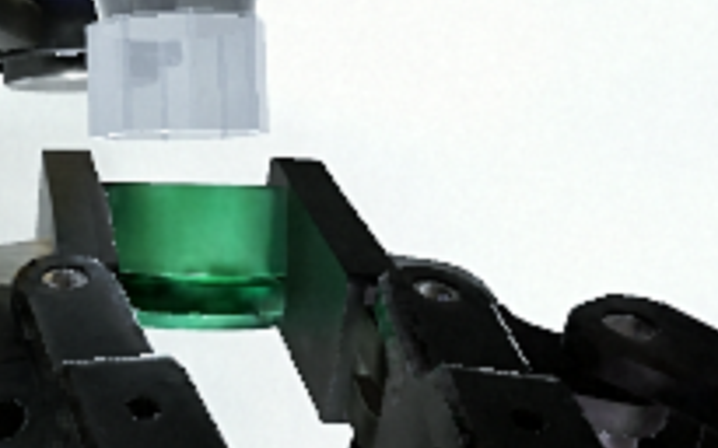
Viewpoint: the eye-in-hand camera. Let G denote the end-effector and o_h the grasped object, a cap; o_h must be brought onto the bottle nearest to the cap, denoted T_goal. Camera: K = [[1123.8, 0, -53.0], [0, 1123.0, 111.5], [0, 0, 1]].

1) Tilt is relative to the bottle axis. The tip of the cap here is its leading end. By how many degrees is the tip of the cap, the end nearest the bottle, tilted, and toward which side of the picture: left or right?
2° to the right
